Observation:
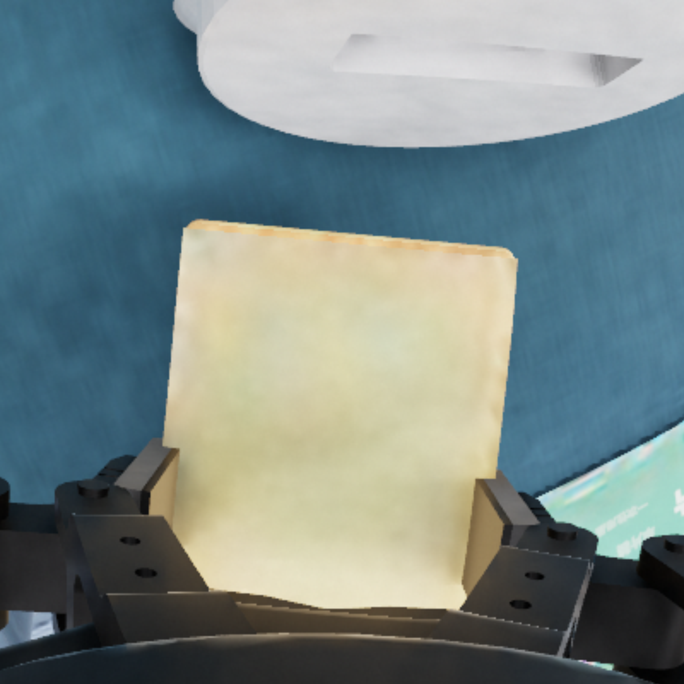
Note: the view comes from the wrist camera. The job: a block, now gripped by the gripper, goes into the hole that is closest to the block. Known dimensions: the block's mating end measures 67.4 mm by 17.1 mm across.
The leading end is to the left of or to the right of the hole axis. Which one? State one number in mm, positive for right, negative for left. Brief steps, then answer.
Leading end at (352,232), hole at (493,63)
Gap along the axis ≈ 32.6 mm
Pushed straight in, it lands at (341,85)
Its miss has a component of 153.2 px left
Scale that way ≈ 4.64 px/mm
Offset = 153.2 / 4.64 = 33.0 mm
=> -33.0
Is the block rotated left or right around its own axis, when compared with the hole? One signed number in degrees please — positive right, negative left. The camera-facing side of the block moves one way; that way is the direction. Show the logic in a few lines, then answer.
Across its leading end, its midline runs from (196,216) to (507,247)
Matched to the hole, that would run from (194,213) to (493,248)
So it's rolled about 16° left
=> -16
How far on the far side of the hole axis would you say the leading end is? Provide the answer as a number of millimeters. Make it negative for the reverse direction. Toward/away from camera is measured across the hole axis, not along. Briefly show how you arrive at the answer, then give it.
Leading end at (352,232), hole at (493,63)
Gap along the axis ≈ 32.6 mm
Pushed straight in, it lands at (341,85)
Its miss has a component of 7.2 px to the far side
Scale that way ≈ 1.71 px/mm
Offset = 7.2 / 1.71 = 4.2 mm
=> 4.2
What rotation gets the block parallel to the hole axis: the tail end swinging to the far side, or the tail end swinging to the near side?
near side
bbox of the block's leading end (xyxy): [189, 213, 515, 248]
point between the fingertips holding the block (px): (322,505)
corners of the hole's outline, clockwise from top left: (351,33), (645,59), (600,88), (325,70)
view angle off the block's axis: 86 deg
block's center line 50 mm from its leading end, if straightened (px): (365,474)
